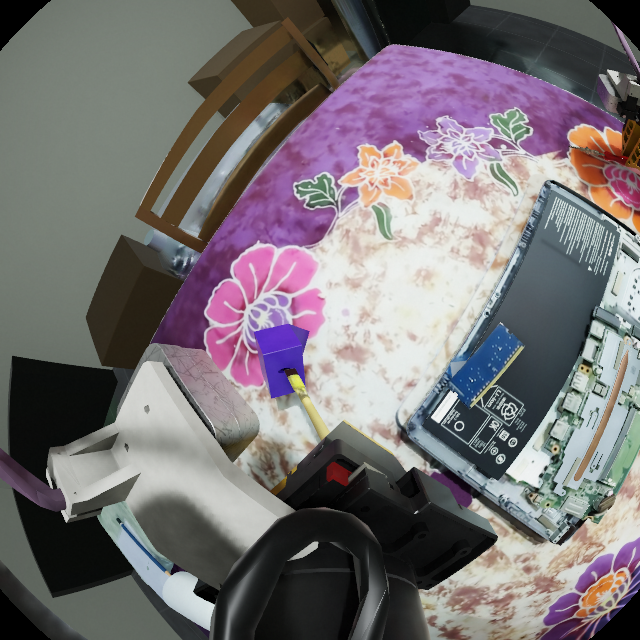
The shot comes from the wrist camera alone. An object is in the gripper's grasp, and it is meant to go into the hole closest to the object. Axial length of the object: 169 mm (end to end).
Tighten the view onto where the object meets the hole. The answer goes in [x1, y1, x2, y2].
[240, 340, 340, 440]
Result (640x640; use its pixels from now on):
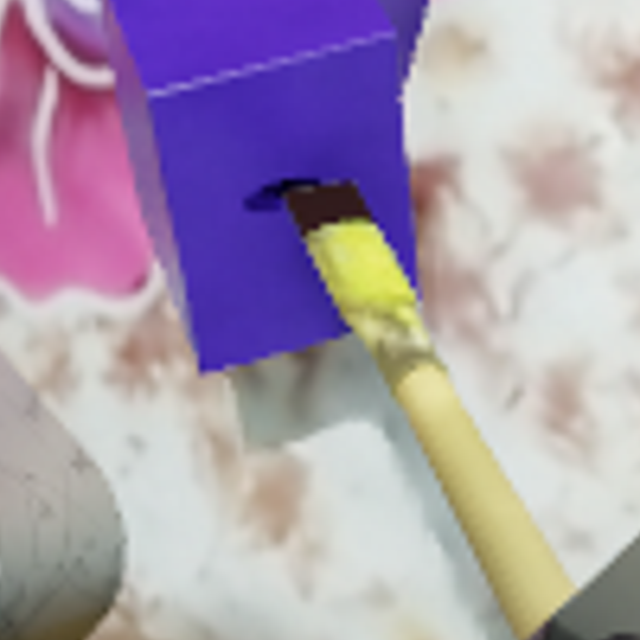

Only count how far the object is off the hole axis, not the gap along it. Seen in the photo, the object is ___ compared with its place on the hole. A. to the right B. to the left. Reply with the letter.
A

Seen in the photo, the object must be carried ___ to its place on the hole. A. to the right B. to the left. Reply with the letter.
B

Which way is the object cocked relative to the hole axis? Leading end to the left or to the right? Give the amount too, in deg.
0°

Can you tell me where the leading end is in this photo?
[318, 190]

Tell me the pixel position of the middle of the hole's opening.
[284, 195]

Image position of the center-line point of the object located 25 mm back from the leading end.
[378, 304]

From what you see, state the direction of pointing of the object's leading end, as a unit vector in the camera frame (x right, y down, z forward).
[-0.37, -0.42, 0.82]

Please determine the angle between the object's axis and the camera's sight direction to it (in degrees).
39°

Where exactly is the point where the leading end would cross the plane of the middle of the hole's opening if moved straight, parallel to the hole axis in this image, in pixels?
[308, 172]

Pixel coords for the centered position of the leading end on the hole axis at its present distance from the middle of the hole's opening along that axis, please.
[293, 213]

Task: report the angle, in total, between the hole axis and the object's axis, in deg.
1°
